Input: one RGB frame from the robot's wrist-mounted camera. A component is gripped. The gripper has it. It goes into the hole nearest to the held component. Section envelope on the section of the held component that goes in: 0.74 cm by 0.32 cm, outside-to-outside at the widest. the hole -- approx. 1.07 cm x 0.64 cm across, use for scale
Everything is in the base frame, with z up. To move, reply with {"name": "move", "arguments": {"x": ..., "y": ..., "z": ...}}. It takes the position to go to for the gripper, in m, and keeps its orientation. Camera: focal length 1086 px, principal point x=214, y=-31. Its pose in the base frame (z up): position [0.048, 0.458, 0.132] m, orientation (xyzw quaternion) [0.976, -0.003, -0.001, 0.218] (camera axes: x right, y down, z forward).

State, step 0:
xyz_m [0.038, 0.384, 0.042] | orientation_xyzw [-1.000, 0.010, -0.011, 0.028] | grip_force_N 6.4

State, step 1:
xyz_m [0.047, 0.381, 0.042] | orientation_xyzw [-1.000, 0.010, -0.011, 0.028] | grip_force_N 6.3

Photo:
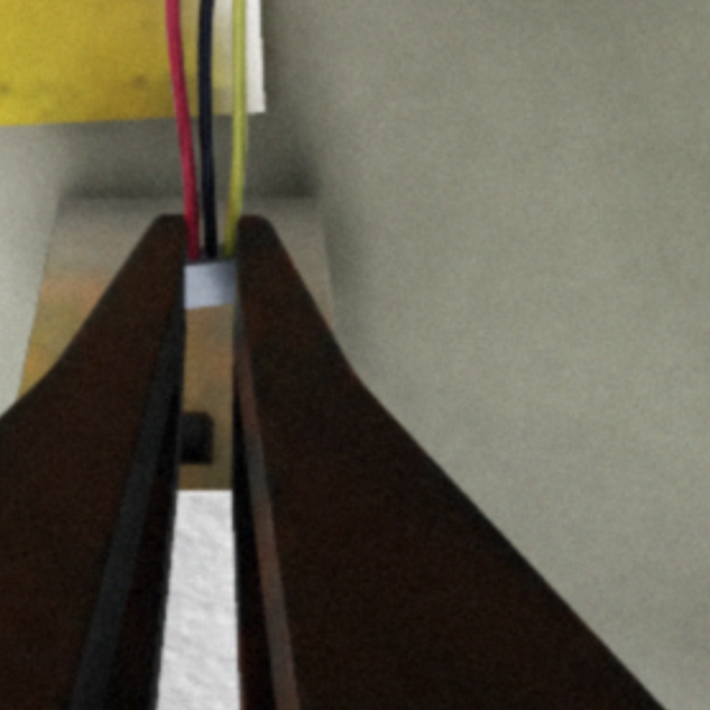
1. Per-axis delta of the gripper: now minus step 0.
[0.009, -0.003, 0.000]
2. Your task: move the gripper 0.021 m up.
{"name": "move", "arguments": {"x": 0.047, "y": 0.381, "z": 0.063}}
